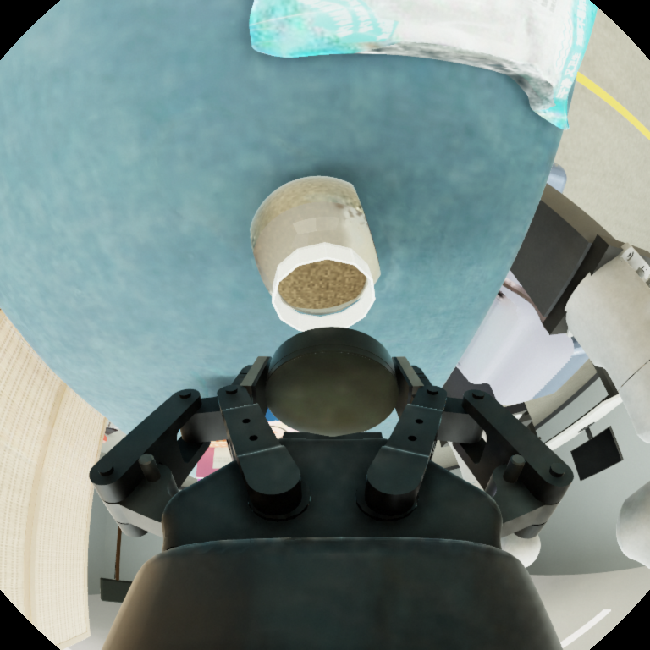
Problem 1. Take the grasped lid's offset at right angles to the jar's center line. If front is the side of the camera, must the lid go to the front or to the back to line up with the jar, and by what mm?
To the front, 17.9 mm.
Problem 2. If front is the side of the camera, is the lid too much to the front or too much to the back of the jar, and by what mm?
Too much to the back, 17.9 mm.
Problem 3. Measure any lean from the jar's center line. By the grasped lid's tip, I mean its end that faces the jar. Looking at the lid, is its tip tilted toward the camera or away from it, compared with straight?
away
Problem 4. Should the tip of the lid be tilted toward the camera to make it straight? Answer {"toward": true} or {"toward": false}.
{"toward": true}
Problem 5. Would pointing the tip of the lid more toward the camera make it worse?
No
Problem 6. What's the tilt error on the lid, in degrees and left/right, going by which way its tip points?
4.9° right
